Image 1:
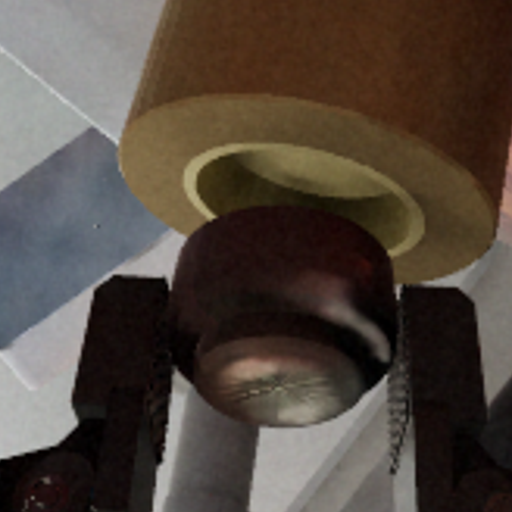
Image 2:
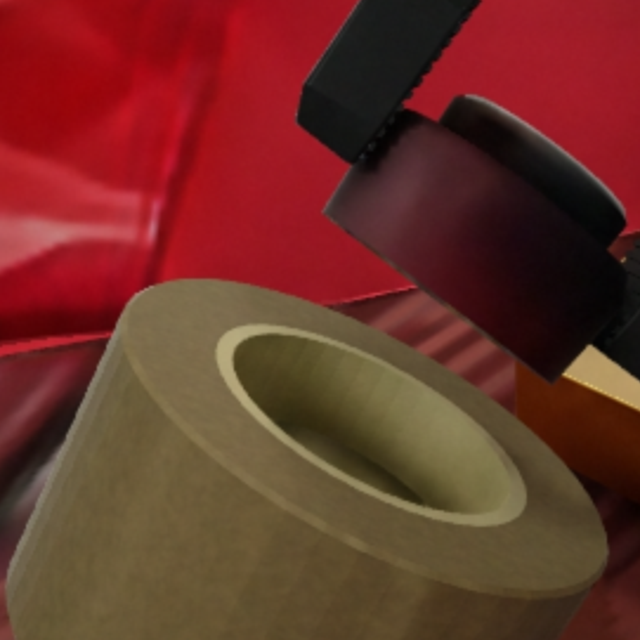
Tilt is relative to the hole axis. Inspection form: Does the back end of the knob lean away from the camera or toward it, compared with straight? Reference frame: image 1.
The back end leans 16° toward the camera.
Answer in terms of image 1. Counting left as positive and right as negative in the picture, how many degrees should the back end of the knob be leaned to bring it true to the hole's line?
8°
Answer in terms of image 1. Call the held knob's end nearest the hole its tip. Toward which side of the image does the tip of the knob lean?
Left
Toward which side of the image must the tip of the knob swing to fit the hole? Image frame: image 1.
Right
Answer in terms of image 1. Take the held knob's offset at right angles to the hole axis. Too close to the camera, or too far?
Too close.
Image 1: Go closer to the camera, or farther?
Farther.
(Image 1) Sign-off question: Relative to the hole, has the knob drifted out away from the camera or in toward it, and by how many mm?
In toward the camera, 4.7 mm
